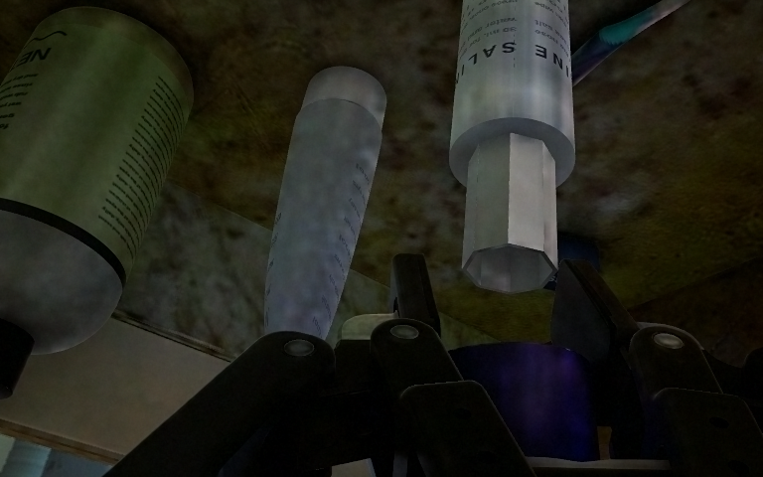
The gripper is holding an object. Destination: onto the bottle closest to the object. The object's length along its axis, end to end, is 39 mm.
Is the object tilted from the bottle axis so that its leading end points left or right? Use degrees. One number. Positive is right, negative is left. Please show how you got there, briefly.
Leading end at (504, 369)
10 mm back along its center line: (507, 416)
If it were straight, that would be at (503, 414)
The difference has a component of 4.0 px right
At about 4.96 px/mm, that's 4.0 / 4.96 = 0.8 mm
Its back end leans asin(0.8 / 10) = 5° that way, so its leading end points left
Answer: -5
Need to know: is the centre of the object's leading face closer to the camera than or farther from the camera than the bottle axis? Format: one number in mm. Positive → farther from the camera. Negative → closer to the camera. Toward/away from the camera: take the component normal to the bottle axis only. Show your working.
Leading end at (504, 369), bottle at (509, 270)
Gap along the axis ≈ 32.9 mm
Pushed straight on, it lands at (507, 242)
Its miss has a component of 27.8 px closer to the camera
Scale that way ≈ 2.27 px/mm
Offset = 27.8 / 2.27 = 12.2 mm
Answer: -12.2
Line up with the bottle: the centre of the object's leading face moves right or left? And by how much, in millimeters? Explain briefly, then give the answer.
Leading end at (504, 369), bottle at (509, 270)
Gap along the axis ≈ 32.9 mm
Pushed straight on, it lands at (507, 242)
Its miss has a component of 2.9 px left
Scale that way ≈ 4.14 px/mm
Offset = 2.9 / 4.14 = 0.7 mm
Answer: Right, 0.7 mm
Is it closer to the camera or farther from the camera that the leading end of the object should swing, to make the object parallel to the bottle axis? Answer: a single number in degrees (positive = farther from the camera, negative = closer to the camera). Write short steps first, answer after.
Leading end at (504, 369)
10 mm back along its center line: (507, 416)
If it were straight, that would be at (503, 414)
The difference has a component of 2.3 px farther from the camera
At about 1.84 px/mm, that's 2.3 / 1.84 = 1.2 mm
Its back end leans asin(1.2 / 10) = 7° that way, so its leading end points closer to the camera
Answer: 7
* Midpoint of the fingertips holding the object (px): (487, 290)
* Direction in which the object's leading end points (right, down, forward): [0.02, -0.88, 0.47]
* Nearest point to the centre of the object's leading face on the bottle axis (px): (507, 392)
